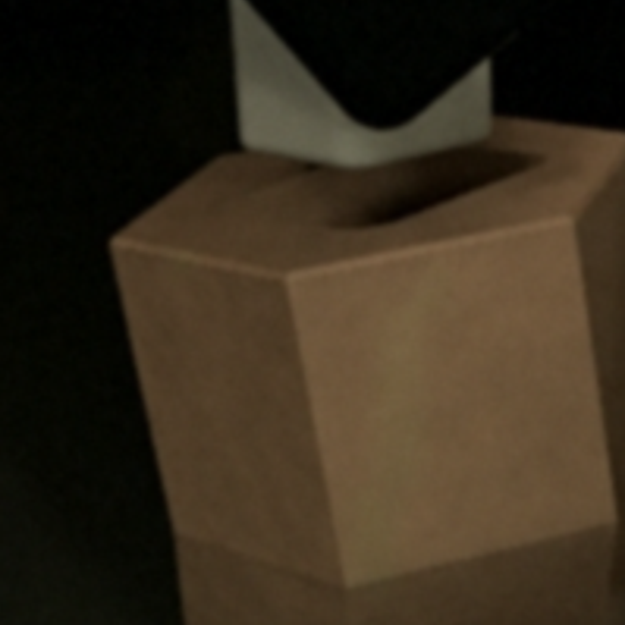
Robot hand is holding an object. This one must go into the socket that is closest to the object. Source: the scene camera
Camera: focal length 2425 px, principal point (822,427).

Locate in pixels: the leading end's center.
(368,144)
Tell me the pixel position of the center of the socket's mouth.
(382,184)
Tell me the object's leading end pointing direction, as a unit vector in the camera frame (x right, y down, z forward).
[-0.01, 0.94, 0.35]
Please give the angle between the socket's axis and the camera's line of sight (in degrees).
75°
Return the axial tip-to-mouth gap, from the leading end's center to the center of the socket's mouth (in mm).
3.2 mm
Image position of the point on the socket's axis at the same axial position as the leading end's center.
(375,149)
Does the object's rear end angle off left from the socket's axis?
no
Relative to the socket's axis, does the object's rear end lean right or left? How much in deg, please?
right, 7°
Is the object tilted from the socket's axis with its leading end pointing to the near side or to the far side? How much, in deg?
near side, 1°
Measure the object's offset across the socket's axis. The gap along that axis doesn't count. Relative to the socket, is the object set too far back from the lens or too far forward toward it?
Too far back from the lens, 1.9 mm.
